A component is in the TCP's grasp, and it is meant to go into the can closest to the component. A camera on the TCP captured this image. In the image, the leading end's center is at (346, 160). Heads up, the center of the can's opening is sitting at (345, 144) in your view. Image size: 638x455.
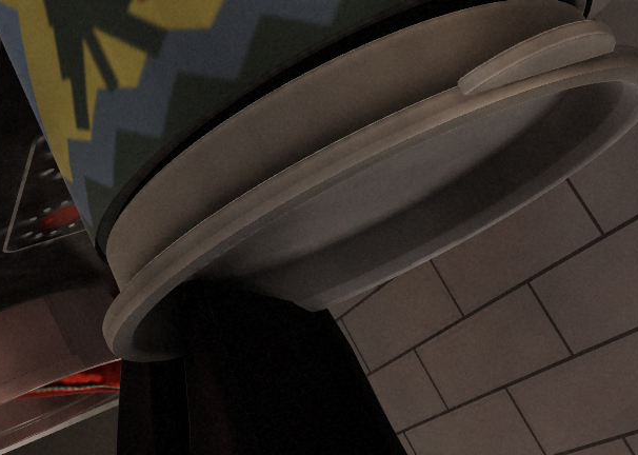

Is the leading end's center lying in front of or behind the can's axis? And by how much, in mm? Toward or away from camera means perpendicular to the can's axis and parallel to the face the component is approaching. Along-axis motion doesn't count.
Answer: 3.5 mm in front
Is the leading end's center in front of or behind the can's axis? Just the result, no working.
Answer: In front
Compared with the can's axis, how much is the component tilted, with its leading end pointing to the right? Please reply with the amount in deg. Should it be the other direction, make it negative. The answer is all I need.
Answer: 1
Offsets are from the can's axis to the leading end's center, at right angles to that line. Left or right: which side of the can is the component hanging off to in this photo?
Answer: left
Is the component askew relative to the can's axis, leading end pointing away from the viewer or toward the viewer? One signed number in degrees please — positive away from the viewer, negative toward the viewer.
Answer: 1
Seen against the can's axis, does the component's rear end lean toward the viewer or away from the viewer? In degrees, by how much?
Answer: 1° toward
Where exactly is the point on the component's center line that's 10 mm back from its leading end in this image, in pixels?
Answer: (385, 237)
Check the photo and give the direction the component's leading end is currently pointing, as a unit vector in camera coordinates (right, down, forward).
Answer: [-0.42, -0.88, 0.25]
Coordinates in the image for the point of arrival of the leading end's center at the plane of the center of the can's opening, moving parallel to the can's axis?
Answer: (335, 140)
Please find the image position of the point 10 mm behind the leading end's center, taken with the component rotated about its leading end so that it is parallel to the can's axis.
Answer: (387, 236)
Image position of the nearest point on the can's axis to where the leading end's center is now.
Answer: (355, 163)
